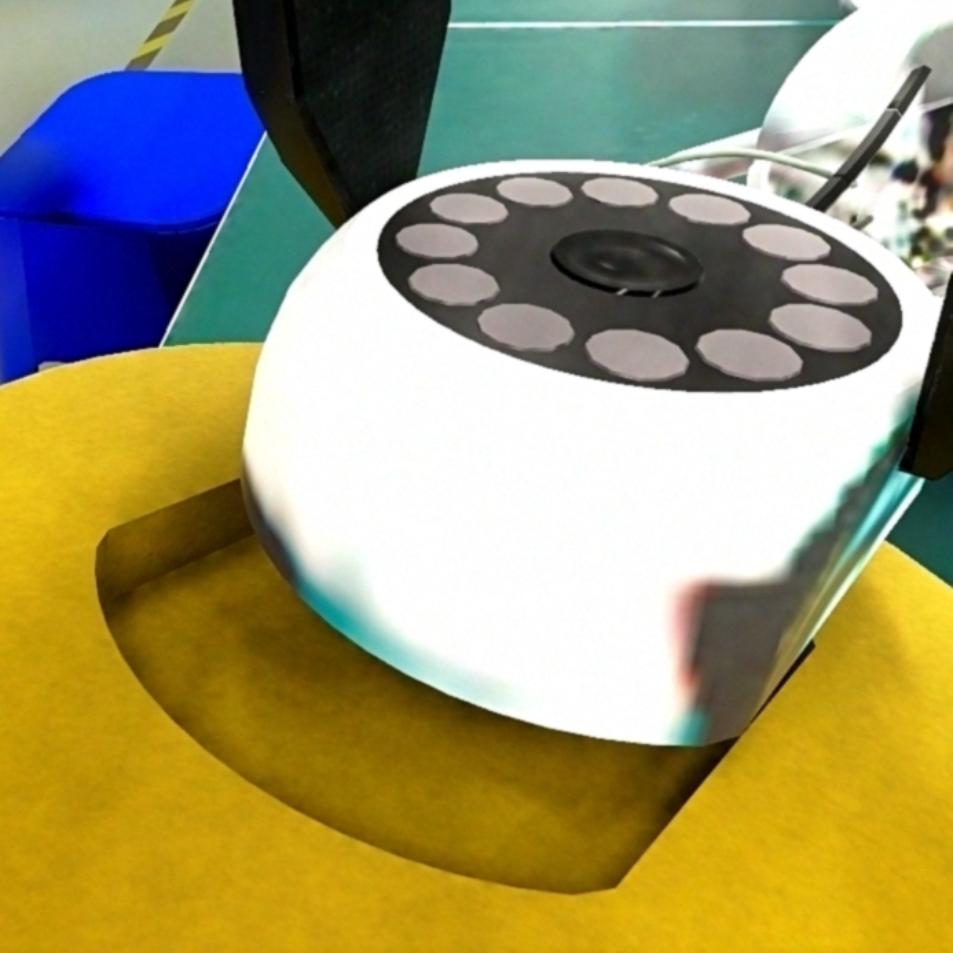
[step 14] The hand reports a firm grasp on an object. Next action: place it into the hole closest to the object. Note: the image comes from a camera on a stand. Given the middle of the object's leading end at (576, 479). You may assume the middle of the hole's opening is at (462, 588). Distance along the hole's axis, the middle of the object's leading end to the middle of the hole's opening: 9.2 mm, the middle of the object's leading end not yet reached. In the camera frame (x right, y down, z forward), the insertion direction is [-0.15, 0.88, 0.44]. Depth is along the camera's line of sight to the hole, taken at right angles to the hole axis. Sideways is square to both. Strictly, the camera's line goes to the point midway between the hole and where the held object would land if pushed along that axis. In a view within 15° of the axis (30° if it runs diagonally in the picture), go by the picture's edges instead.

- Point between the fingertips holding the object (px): (613, 345)
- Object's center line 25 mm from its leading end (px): (618, 295)
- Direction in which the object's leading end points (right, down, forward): [-0.01, 0.83, 0.56]
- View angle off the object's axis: 55 degrees
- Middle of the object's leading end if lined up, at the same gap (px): (482, 519)

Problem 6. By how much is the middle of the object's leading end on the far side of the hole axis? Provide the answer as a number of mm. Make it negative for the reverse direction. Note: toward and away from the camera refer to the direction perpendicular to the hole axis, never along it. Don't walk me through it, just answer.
17

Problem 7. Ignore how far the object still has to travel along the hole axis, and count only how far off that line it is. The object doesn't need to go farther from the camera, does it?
No, it doesn't.

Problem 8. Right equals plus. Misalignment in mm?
9 mm

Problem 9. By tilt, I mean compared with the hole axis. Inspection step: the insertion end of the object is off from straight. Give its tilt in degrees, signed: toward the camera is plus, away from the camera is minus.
-10°

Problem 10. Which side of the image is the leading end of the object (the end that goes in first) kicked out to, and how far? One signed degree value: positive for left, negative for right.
-5°

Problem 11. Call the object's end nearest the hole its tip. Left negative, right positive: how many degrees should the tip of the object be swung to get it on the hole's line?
-5°
